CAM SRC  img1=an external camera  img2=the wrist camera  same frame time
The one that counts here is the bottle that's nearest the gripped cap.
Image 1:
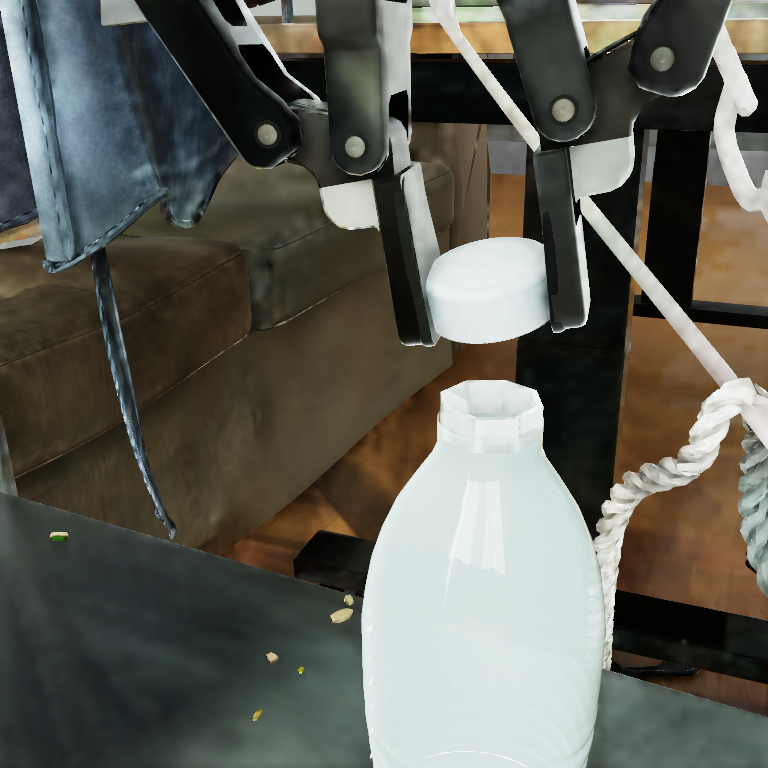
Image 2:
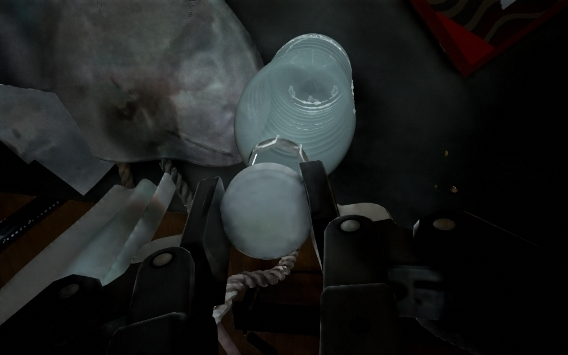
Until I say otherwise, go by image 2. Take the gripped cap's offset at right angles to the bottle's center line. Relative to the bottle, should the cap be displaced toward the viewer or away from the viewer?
Toward the viewer

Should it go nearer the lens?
Yes

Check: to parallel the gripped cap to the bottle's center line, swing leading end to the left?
No

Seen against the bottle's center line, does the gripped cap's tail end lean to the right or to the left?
Right

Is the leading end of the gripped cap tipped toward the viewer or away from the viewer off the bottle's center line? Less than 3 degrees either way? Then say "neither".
Away

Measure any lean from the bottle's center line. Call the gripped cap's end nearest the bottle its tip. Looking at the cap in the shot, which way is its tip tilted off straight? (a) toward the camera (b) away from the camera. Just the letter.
b

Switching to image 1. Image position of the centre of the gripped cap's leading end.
(495, 310)

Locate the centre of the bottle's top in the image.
(490, 398)

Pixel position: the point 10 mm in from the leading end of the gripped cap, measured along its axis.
(487, 271)

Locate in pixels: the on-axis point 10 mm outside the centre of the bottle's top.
(491, 358)

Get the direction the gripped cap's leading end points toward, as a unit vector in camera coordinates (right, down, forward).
[0.22, 0.83, 0.51]

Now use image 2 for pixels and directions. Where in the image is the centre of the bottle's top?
(277, 173)

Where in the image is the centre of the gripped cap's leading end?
(268, 205)

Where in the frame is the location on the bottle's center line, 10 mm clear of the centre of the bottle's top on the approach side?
(273, 185)

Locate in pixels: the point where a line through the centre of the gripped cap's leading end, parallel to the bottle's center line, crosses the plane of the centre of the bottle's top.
(277, 177)

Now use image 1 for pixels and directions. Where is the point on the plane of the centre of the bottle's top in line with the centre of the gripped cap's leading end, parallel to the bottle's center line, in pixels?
(492, 396)

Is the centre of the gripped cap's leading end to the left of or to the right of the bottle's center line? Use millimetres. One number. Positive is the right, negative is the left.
+0.4
